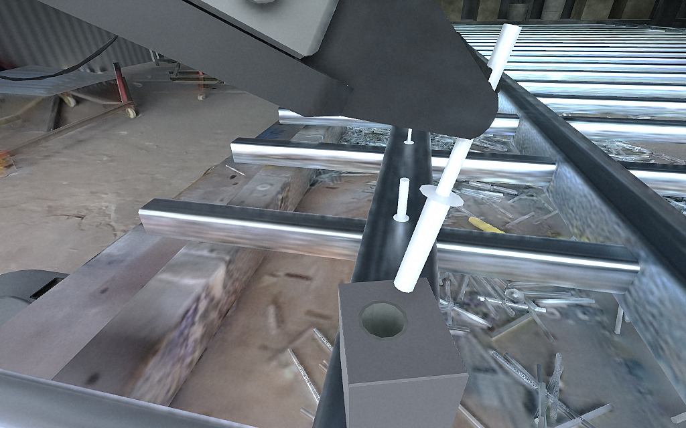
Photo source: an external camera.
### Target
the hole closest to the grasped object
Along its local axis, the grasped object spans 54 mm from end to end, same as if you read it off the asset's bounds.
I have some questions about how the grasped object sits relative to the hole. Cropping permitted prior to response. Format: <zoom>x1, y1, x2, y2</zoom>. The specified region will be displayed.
<zoom>270, 158, 540, 428</zoom>
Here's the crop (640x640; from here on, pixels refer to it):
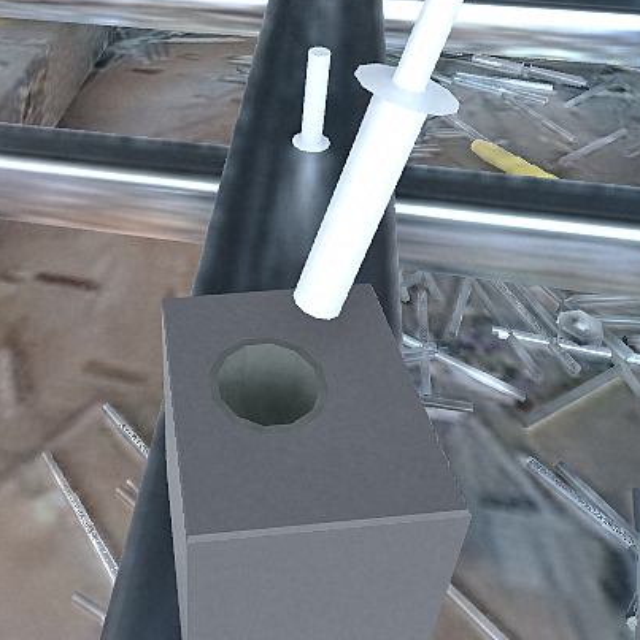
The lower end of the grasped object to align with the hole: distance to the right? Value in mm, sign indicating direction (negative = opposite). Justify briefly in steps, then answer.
Leading end at [317, 301], hole at [268, 382]
Gap along the axis ≈ 13.2 mm
Pushed straight in, it lands at [306, 390]
Its miss has a component of 39.3 px to the right
Scale that way ≈ 9.37 px/mm
Offset = 39.3 / 9.37 = 4.2 mm
Answer: -4.2
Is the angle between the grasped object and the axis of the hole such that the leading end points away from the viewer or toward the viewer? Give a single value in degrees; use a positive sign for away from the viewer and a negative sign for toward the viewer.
-6
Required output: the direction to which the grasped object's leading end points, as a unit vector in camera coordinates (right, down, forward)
[-0.22, 0.85, 0.48]
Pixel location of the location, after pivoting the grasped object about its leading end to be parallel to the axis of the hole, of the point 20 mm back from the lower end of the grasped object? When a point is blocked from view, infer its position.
[337, 131]
